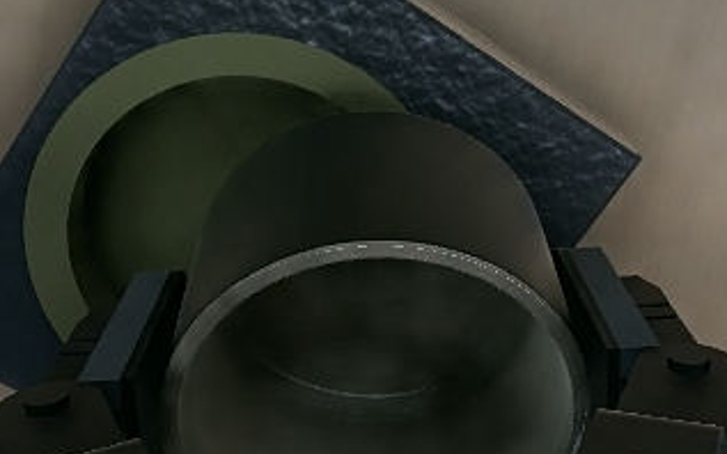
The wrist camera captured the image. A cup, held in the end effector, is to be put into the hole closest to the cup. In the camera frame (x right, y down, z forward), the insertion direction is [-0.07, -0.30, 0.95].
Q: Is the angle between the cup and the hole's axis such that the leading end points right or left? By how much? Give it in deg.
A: Left, 1°
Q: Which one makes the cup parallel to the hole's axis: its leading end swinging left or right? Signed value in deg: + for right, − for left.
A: +1
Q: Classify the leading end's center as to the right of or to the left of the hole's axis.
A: Right
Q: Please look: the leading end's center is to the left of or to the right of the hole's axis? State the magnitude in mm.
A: Right, 21.4 mm
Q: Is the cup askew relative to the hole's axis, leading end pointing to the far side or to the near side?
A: Near side
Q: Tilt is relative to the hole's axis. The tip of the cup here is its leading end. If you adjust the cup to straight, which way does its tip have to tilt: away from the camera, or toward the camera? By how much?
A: Away from the camera, 10 degrees
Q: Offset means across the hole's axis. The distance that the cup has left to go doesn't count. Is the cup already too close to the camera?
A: Yes
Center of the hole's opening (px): (242, 242)
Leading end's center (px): (372, 262)
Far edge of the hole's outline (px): (230, 394)
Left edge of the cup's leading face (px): (197, 248)
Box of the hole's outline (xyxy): [67, 76, 412, 394]
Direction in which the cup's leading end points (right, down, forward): [-0.07, -0.46, 0.88]
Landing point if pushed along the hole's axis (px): (371, 235)
